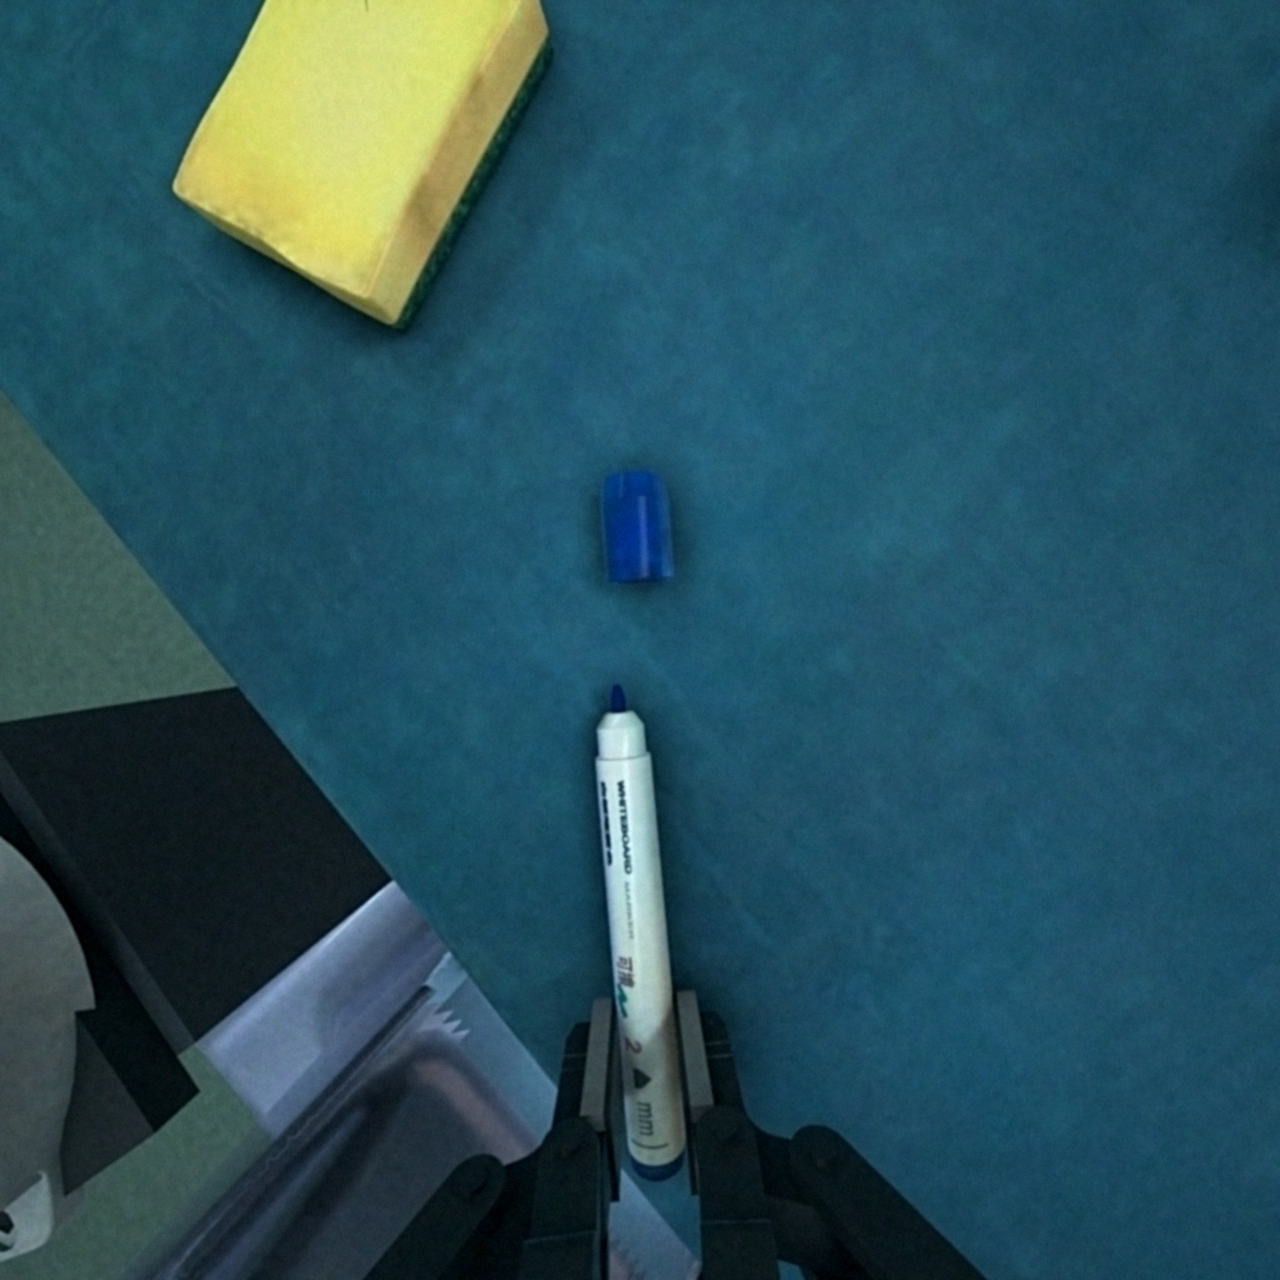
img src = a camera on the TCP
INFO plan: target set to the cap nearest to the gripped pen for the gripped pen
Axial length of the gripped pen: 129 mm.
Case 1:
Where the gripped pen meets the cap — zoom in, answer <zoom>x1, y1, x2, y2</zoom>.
<zoom>450, 460, 740, 750</zoom>
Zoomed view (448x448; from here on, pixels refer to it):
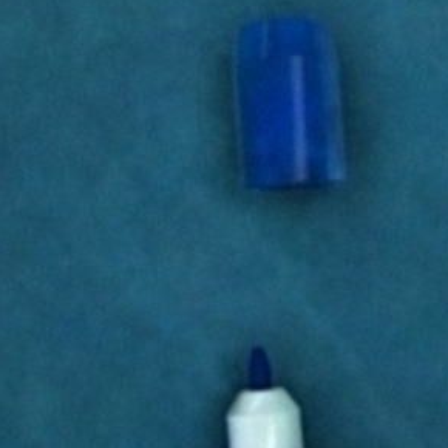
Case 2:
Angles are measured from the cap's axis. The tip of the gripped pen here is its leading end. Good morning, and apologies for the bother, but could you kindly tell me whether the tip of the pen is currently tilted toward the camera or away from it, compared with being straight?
Away
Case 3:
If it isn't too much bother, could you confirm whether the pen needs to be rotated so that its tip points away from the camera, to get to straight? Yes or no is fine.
No
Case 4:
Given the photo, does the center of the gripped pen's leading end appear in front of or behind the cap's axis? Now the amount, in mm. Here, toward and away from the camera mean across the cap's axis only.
Unclear from this view: somewhere between 7.0 mm in front and 13.0 mm behind. A closer look or another angle would help.
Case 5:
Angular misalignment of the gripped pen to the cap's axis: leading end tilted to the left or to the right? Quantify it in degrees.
0.7° left
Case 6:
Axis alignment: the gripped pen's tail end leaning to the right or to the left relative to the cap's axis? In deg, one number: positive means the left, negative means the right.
-0.7
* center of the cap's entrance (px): (294, 187)
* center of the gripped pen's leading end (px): (257, 346)
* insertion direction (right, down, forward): [-0.08, -1.00, -0.05]
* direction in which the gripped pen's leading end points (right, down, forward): [-0.09, -0.99, 0.06]
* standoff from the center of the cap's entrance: 28.8 mm
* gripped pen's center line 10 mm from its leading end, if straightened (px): (261, 400)
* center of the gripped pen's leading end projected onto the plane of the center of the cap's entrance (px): (245, 190)
